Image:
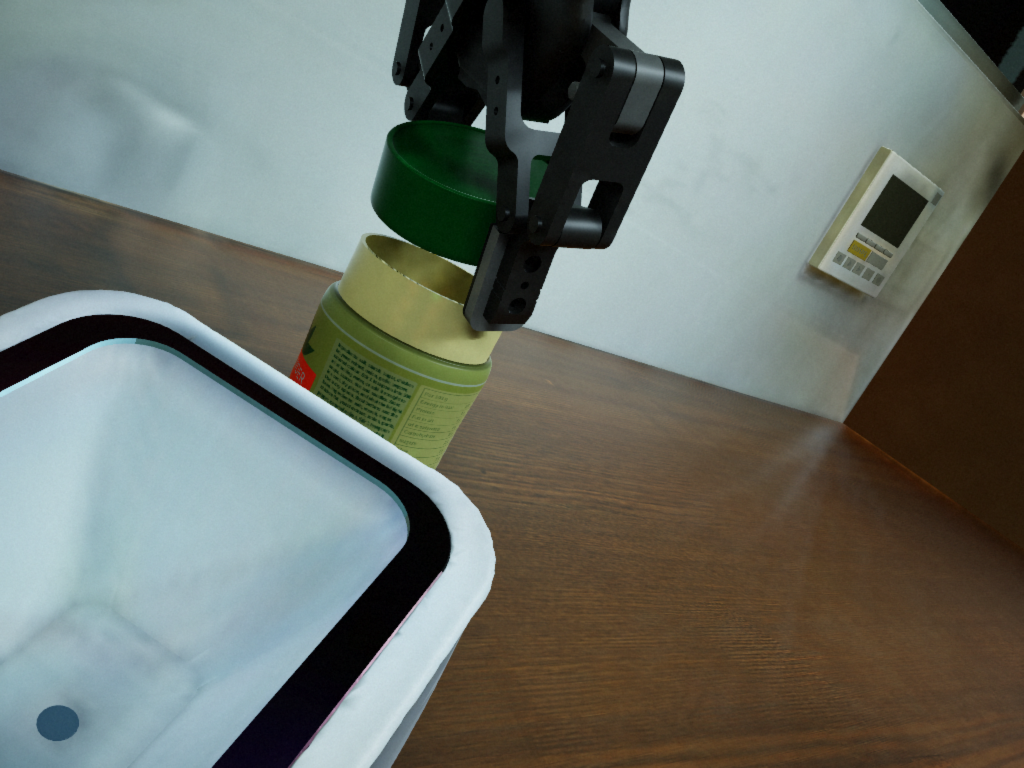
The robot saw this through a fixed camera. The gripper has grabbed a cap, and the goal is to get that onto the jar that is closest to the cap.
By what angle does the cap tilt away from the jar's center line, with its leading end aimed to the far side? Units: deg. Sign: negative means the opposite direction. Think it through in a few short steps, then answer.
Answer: If it were straight, the cap would be seen about 82° from end-on
It's seen about 66° from end-on
Its back end leans 82 - 66 = 16° to the near side, so its leading end points to the far side
Final answer: 16

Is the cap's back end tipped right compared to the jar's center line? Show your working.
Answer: Leading end at [464, 219]
20 mm back along its center line: [479, 168]
If it were straight, that would be at [489, 168]
The difference has a component of 9.2 px left
At about 2.88 px/mm, that's 9.2 / 2.88 = 3.2 mm
Its back end leans asin(3.2 / 20) = 9° that way, so its leading end points right
Final answer: no
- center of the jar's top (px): [438, 273]
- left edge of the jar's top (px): [361, 234]
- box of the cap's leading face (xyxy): [370, 174, 554, 269]
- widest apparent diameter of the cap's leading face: 191 px
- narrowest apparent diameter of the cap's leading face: 79 px
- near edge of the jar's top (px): [429, 290]
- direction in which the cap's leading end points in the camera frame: [-0.29, 0.79, 0.54]
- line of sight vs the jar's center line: 78 deg
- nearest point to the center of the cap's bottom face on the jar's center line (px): [465, 219]
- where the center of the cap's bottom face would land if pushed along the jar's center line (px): [437, 273]
